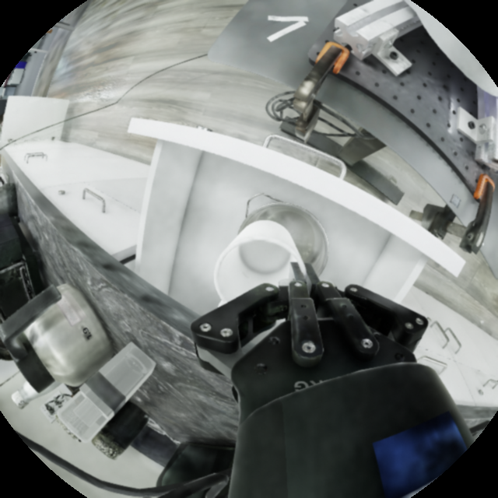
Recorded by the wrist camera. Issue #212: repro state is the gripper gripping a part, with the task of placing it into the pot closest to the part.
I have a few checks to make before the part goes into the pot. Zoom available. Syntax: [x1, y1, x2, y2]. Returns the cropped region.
[190, 130, 390, 330]
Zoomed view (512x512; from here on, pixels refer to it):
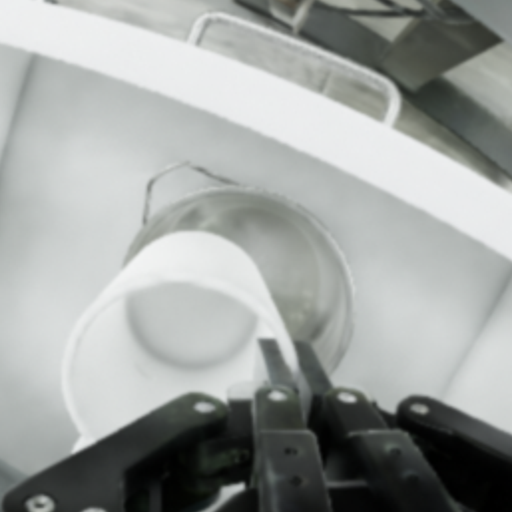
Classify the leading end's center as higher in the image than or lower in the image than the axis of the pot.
higher
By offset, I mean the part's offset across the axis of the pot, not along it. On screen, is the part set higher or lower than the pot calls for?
higher
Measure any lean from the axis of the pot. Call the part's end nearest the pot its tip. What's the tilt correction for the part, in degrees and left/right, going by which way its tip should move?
10° right
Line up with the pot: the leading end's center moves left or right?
right
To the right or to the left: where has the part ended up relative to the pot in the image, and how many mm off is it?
To the left, 14.2 mm
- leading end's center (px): [192, 302]
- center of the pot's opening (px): [233, 308]
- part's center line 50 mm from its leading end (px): [185, 347]
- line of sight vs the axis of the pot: 20 degrees
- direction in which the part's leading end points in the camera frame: [0.12, -0.32, 0.94]
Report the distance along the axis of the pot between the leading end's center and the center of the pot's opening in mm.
Hard to tell from this far: roughly 18 to 44 mm. A closer look would help.
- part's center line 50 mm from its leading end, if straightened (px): [160, 343]
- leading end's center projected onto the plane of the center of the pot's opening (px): [205, 285]
